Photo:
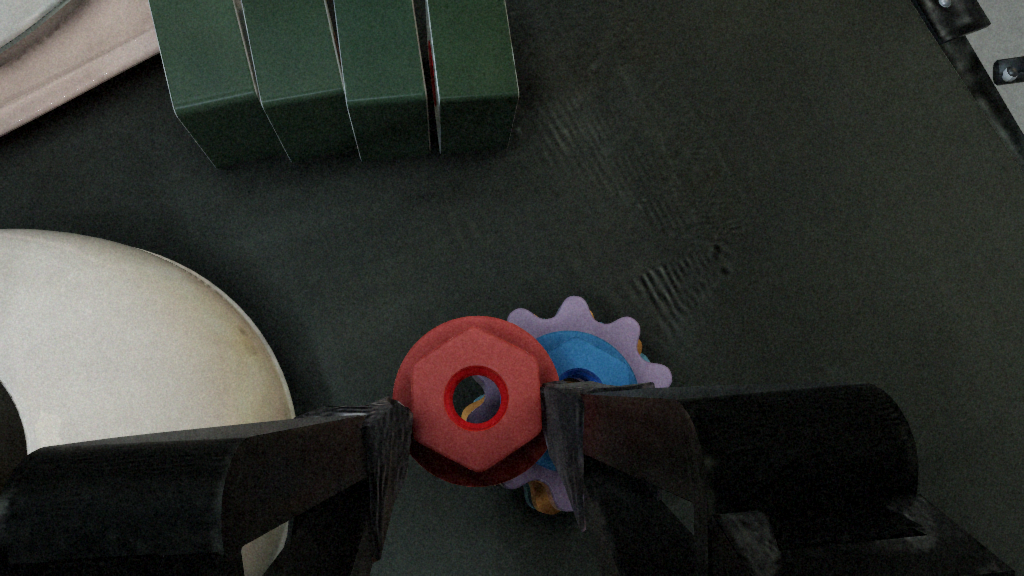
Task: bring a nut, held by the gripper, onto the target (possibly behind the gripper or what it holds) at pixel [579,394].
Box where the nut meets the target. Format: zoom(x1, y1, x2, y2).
zoom(160, 66, 670, 576)
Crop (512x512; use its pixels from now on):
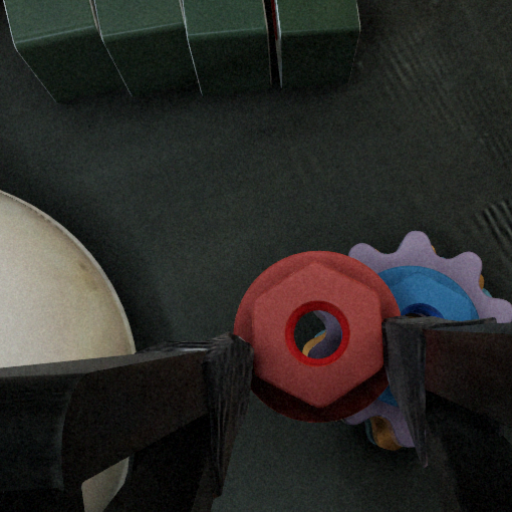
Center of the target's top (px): (421, 330)
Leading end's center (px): (318, 335)
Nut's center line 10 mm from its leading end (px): (317, 333)
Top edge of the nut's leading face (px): (319, 251)
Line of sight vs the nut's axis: 2 degrees

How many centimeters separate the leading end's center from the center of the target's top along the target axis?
Can't tell exactly from nearly end-on: probably 0.20 to 2.00 cm. A side view would settle it.
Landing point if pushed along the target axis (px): (316, 340)

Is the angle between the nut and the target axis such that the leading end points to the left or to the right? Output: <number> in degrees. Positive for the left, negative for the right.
-3

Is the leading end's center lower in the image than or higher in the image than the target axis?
Lower

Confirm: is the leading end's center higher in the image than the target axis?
No

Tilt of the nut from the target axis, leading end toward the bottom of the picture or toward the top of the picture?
Up

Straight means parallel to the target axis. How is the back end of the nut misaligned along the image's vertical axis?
Tilted down

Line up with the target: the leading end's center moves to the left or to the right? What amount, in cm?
2.39 cm right

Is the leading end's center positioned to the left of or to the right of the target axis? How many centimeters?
2.39 cm left
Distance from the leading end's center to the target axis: 2.40 cm
